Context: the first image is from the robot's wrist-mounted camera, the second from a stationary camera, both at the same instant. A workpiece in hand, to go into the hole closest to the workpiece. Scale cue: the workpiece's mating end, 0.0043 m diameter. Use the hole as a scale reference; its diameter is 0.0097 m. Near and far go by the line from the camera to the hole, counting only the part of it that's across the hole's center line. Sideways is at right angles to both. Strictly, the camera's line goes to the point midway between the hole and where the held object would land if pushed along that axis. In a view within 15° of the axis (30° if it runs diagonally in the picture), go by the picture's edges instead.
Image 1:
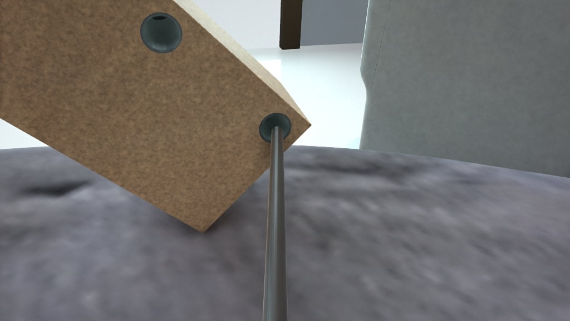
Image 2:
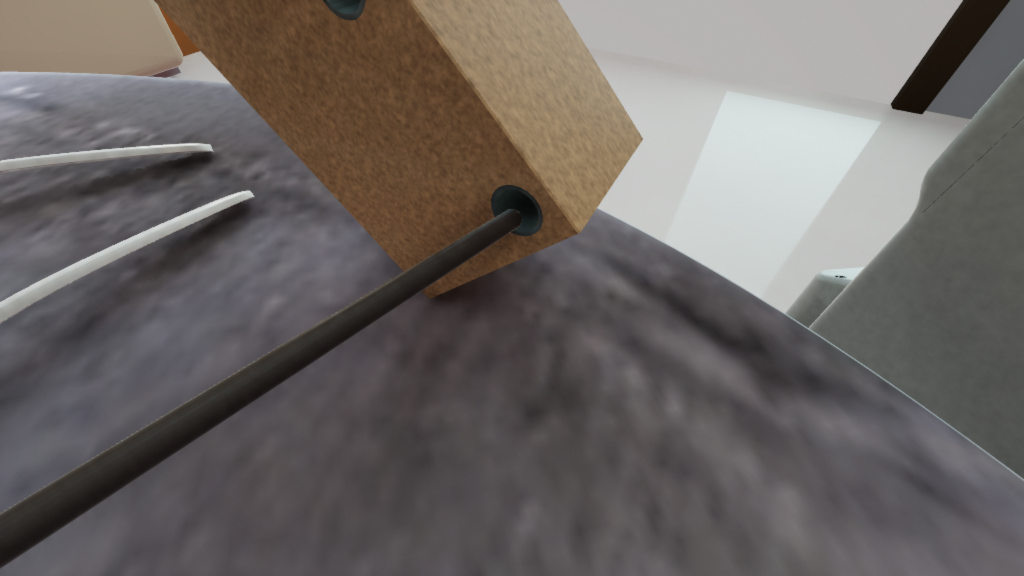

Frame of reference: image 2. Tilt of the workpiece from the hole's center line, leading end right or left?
right
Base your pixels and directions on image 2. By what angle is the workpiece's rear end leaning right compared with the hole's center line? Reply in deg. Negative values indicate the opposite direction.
-13
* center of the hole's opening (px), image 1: (275, 128)
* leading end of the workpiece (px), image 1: (277, 130)
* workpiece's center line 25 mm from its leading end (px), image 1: (276, 168)
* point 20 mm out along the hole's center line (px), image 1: (291, 157)
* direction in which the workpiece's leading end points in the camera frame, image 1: [-0.01, -0.51, 0.86]
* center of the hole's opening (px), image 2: (516, 211)
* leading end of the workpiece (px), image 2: (516, 216)
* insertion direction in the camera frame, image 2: [0.47, -0.64, 0.61]
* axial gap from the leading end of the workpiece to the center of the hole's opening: 0.0007 m
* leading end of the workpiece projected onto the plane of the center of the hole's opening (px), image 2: (518, 214)
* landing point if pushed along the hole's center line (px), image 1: (276, 129)
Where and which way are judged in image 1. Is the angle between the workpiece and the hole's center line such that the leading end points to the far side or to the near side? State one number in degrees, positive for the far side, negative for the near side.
7
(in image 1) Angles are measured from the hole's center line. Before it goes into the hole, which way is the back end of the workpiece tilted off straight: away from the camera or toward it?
The back end is tilted 7° toward the camera.
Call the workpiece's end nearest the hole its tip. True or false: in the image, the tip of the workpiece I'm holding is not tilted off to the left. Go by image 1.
True
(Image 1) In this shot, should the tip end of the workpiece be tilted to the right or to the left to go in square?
It should be tilted to the left.
